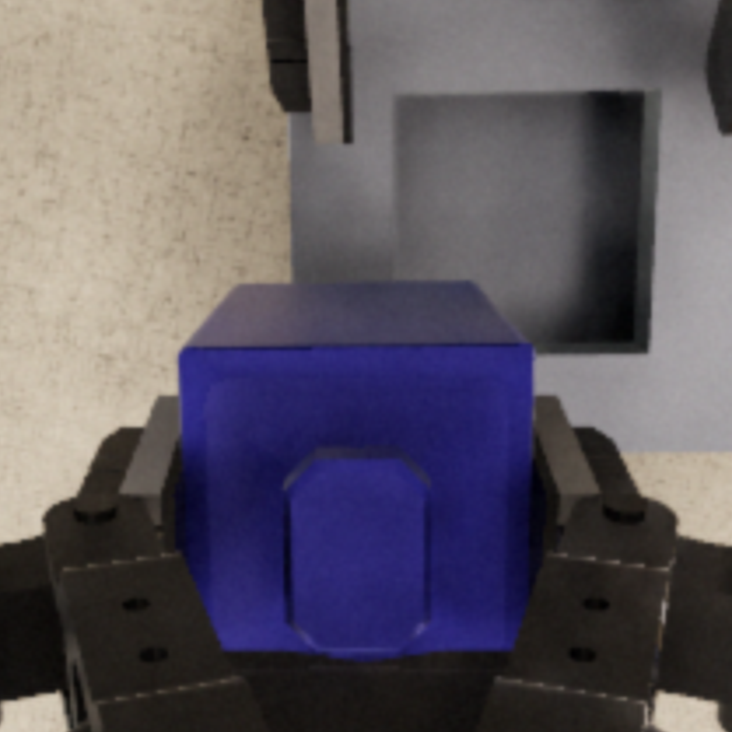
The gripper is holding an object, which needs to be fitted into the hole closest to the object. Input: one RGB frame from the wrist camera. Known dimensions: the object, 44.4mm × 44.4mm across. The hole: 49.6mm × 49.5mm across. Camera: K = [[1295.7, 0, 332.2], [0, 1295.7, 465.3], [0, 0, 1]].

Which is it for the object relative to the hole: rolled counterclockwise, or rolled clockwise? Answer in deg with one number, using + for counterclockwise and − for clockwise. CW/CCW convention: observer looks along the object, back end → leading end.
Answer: -0.1

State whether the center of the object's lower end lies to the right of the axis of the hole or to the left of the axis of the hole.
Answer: Left

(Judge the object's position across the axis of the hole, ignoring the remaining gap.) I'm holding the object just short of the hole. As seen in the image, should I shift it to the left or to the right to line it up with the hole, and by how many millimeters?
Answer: To the right, 31.5 mm

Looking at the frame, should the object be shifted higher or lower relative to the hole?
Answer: Higher

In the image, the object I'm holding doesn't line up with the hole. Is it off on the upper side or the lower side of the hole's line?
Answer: lower

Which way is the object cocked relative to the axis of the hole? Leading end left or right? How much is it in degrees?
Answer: Left, 0.9°

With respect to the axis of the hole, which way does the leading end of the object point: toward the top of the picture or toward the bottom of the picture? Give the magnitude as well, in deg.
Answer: Down, 0.4°

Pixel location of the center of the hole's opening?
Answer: (524,226)

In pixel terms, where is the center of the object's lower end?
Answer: (355,401)

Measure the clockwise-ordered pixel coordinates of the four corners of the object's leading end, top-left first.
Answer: (231,282), (477,279), (474,516), (239,518)

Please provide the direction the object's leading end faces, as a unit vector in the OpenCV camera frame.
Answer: [0.01, -0.24, 0.97]

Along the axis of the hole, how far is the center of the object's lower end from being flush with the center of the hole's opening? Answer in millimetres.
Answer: Unclear from nearly end-on: about 0 to 21 mm. A side view would help.

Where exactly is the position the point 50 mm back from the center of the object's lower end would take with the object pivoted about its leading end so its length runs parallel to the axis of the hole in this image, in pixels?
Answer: (351,468)
